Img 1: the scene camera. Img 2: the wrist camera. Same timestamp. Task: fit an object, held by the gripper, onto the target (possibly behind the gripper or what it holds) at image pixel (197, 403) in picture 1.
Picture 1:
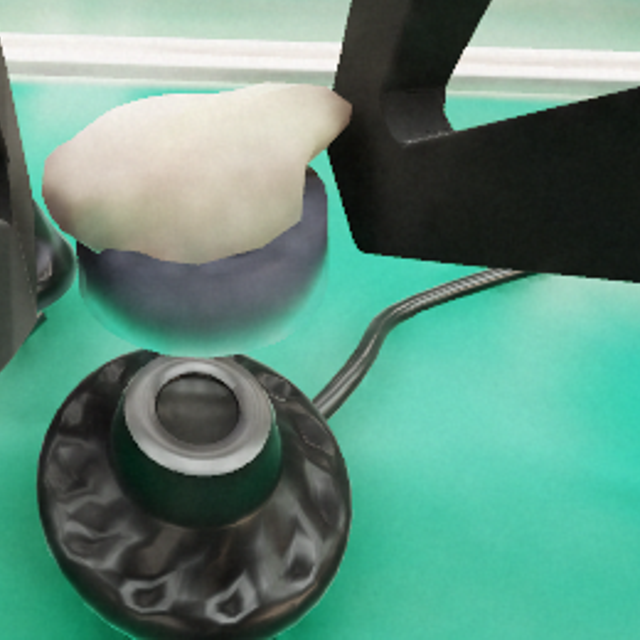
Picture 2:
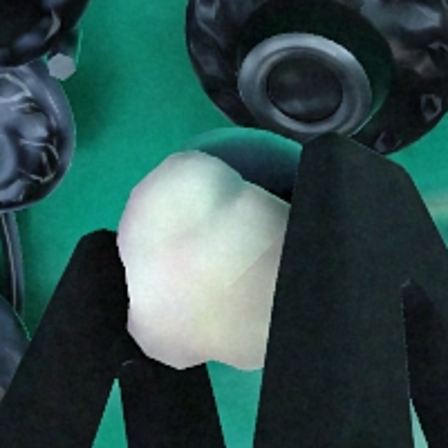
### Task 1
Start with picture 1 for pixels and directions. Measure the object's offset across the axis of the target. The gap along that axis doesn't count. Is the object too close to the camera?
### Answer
Yes.
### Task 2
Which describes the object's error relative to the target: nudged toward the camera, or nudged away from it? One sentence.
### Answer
It's nudged toward the camera.
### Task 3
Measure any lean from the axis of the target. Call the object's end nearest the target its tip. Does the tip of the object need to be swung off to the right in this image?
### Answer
No.
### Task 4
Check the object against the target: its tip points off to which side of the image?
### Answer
Right
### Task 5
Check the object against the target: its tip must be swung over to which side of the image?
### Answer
Left
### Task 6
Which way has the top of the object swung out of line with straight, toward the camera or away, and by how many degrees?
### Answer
Away from the camera, 3°
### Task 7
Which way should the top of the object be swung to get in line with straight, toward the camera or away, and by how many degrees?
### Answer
Toward the camera, 3°
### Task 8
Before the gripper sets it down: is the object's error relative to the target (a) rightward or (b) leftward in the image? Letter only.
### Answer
b
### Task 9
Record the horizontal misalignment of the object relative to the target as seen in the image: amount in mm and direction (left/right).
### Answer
0.9 mm left
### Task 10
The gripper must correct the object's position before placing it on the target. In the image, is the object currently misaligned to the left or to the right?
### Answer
To the left
